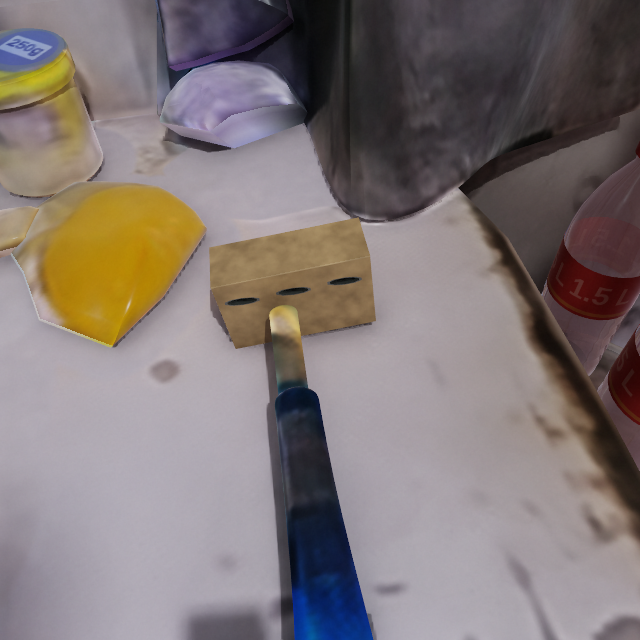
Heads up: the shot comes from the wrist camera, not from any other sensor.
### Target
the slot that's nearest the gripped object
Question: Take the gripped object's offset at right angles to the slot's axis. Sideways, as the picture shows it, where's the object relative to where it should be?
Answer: Too far left
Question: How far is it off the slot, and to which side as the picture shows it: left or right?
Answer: 6.1 mm to the left
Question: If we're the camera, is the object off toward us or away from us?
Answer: away from us
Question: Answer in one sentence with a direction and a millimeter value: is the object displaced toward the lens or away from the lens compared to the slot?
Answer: It is displaced 2.0 mm away from the lens.
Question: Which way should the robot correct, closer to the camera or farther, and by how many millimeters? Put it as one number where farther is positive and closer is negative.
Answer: -2.0 mm
